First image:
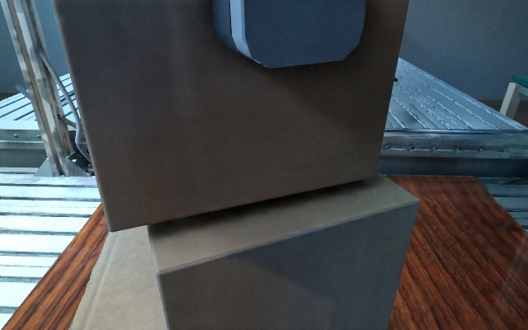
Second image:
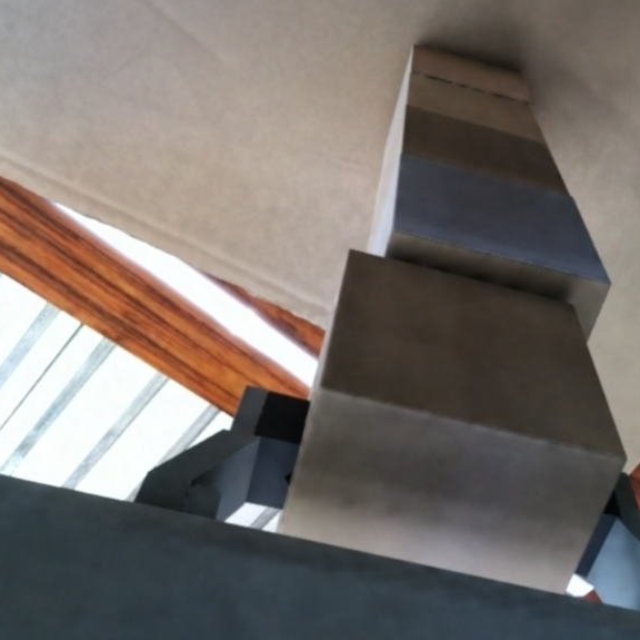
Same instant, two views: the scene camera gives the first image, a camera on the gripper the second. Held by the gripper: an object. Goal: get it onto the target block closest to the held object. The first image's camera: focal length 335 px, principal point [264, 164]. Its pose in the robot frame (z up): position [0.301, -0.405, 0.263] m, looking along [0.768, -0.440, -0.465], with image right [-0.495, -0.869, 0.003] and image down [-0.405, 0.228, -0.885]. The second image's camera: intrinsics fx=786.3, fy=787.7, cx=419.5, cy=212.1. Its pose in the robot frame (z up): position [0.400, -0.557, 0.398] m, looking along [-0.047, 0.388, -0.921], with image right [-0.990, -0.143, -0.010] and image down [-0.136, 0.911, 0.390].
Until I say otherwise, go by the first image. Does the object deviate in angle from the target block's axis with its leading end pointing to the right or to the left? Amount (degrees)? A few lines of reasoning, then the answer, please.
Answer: Leading end at [223, 147]
20 mm back along its center line: [220, 77]
If it were straight, that would be at [219, 77]
The difference has a component of 1.4 px to the right
At about 3.91 px/mm, that's 1.4 / 3.91 = 0.4 mm
Its tail end leans asin(0.4 / 20) = 1° that way, so its leading end points to the left
Answer: Left, 1°
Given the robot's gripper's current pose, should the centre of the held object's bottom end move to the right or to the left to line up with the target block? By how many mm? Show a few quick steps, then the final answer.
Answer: Leading end at [223, 147], target block at [255, 167]
Gap along the axis ≈ 3.3 mm
Pushed straight on, it lands at [224, 158]
Its miss has a component of 31.4 px to the left
Scale that way ≈ 3.55 px/mm
Offset = 31.4 / 3.55 = 8.8 mm
Answer: Right, 8.8 mm
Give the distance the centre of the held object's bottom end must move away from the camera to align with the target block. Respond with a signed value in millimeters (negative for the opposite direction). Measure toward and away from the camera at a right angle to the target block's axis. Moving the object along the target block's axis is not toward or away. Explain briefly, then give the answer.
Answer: The first image: leading end at [223, 147], target block at [255, 167]
The second image: leading end at [430, 374], target block at [469, 355]
Let g be the gap along the axis, d the offset away from the first image's camera, and s the offset to the right in the first image
s ≈ -8.8 mm
In the first image it looks 5.8 mm out along the axis: 0.88 g + 0.47 d + 0.03 s = 5.8
In the second image it looks 4.1 mm out along the axis: 0.55 g - 0.52 d - 0.65 s = 4.1
Solving: g = 3.3 mm, d = 6.6 mm
Answer: -6.6
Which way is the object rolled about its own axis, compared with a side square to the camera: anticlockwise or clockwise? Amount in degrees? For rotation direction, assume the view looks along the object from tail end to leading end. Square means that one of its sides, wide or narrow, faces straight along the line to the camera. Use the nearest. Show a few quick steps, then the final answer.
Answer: Across its leading end, its midline runs from [108, 164] to [315, 134]
Square to the camera, that would run from [112, 151] to [326, 144]
So it's rolled about 15° anticlockwise
Answer: Anticlockwise, 15°
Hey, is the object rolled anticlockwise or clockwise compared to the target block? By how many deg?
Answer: Clockwise, 1°
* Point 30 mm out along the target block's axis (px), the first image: [254, 54]
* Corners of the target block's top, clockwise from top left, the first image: [131, 144], [301, 119], [423, 198], [154, 275]
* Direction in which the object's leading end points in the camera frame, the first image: [-0.02, 0.89, 0.46]
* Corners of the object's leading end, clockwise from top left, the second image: [348, 246], [574, 303], [501, 486], [296, 439]
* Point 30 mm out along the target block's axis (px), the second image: [475, 428]
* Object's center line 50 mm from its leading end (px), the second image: [432, 512]
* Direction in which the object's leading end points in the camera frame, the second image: [0.00, -0.38, 0.93]
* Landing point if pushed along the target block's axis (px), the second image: [430, 367]
